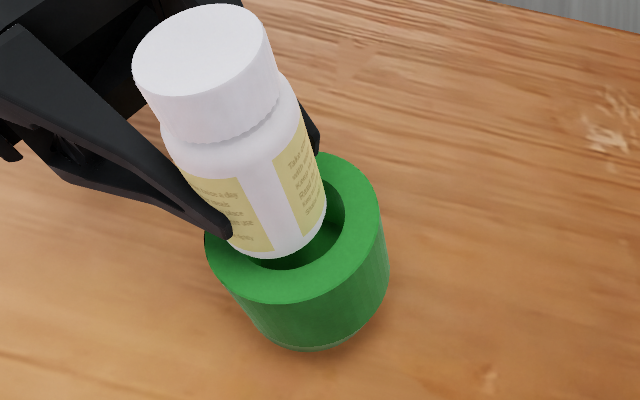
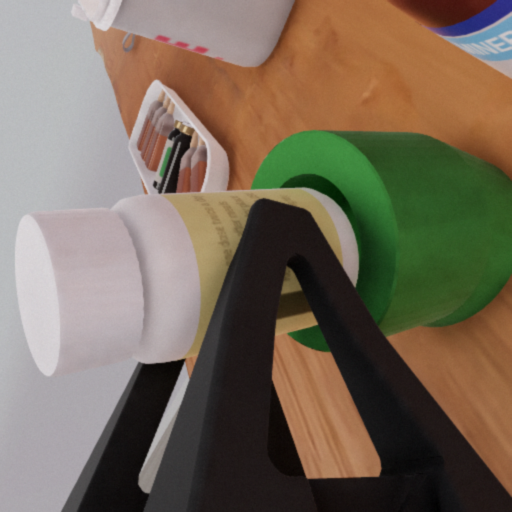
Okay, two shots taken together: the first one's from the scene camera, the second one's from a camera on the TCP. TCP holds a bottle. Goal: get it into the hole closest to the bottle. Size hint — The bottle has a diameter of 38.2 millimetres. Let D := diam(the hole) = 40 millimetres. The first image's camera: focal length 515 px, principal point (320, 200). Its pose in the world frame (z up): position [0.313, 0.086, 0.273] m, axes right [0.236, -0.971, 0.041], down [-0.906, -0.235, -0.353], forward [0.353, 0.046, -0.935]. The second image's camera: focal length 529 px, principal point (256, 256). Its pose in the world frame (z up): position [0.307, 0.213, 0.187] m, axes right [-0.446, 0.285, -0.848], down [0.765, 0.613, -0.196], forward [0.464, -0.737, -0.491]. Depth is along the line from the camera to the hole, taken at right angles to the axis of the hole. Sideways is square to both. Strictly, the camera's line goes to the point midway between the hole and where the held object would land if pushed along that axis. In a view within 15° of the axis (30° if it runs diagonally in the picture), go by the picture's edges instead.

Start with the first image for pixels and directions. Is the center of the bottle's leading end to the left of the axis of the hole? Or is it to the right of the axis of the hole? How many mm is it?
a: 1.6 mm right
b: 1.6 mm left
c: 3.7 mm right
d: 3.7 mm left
d

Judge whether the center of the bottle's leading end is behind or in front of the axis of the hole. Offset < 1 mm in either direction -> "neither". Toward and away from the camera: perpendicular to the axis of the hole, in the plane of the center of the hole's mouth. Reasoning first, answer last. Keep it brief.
The first image: leading end at (275, 215), hole at (289, 219)
The second image: leading end at (314, 255), hole at (308, 243)
Let g be the gap along the axis, d the offset away from the first image's camera, and s the offset to the right in the first image
s ≈ -3.7 mm
In the first image it looks 3.3 mm out along the axis: 0.58 g + 0.81 d + 0.01 s = 3.3
In the second image it looks 3.4 mm across the axis (down is positive): 1.0 d - 0.09 s = 3.4
Solving: g = 1.5 mm, d = 3.1 mm
Answer: Behind

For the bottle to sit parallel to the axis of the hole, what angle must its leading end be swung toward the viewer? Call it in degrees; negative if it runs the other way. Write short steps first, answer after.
Leading end at (275, 215)
50 mm back along its center line: (230, 118)
If it were straight, that would be at (227, 117)
The difference has a component of 2.0 px toward the viewer
At about 2.47 px/mm, that's 2.0 / 2.47 = 0.8 mm
Its tail end leans asin(0.8 / 50) = 1° that way, so its leading end points away from the viewer
Answer: 1
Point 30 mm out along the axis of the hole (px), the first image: (265, 167)
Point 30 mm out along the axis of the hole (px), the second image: (220, 256)
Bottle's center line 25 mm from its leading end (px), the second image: (240, 265)
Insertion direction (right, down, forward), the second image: [0.80, -0.12, 0.59]
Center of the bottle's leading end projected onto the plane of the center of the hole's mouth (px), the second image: (317, 254)
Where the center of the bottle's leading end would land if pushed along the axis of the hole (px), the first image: (276, 217)
